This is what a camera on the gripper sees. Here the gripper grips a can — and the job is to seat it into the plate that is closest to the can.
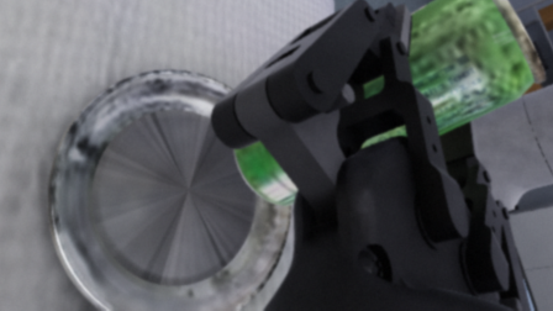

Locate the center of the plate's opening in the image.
(203, 184)

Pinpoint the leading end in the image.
(266, 159)

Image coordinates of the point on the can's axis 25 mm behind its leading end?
(301, 141)

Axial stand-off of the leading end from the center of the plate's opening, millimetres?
28 mm

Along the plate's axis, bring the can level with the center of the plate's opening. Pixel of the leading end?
(233, 172)

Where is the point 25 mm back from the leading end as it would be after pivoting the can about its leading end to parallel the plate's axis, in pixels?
(299, 146)

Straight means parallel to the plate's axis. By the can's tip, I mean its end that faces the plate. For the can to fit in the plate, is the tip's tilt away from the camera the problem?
No

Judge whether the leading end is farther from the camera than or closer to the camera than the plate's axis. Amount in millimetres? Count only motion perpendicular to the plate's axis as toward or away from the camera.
22 mm farther

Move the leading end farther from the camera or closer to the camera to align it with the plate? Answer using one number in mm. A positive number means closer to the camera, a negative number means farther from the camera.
22

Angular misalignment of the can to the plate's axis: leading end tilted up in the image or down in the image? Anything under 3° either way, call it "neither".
Down
